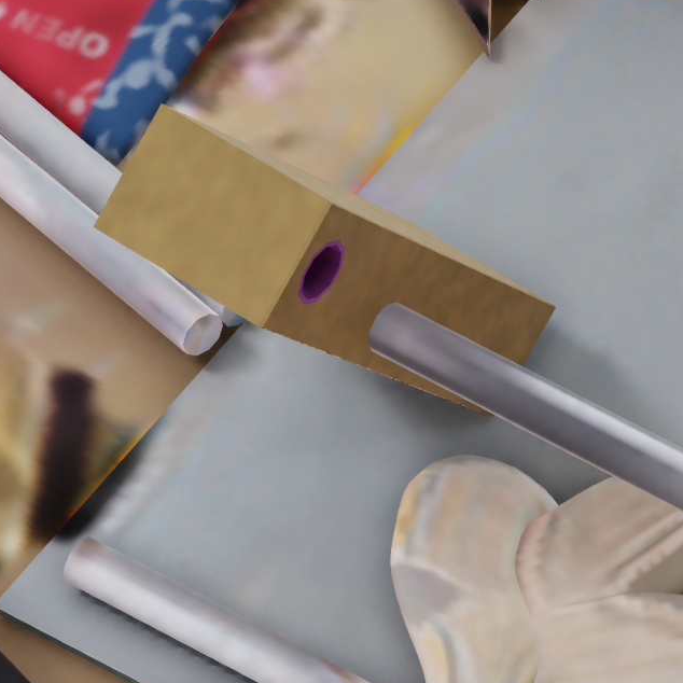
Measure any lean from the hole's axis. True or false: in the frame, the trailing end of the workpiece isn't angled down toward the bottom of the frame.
True
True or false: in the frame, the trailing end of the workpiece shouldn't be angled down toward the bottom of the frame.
False
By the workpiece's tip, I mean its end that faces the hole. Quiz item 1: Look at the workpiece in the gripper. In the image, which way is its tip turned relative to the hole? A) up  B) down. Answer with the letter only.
B
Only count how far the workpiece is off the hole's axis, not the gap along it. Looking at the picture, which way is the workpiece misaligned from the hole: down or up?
Down
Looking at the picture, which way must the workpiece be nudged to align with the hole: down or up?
Up
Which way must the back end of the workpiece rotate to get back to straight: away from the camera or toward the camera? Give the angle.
Away from the camera, 3°
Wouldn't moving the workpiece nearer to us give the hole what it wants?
Yes
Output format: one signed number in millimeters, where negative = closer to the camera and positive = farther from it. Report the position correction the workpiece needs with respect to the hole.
-1.3
